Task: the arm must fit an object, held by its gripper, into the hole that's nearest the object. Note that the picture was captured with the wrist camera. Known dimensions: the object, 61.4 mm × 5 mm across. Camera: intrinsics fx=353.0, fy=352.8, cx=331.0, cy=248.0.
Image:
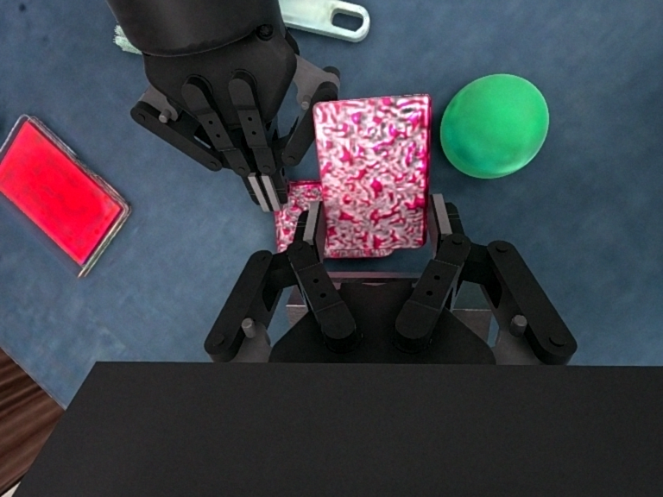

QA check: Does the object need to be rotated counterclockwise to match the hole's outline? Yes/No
No
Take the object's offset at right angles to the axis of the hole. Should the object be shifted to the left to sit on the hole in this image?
Yes
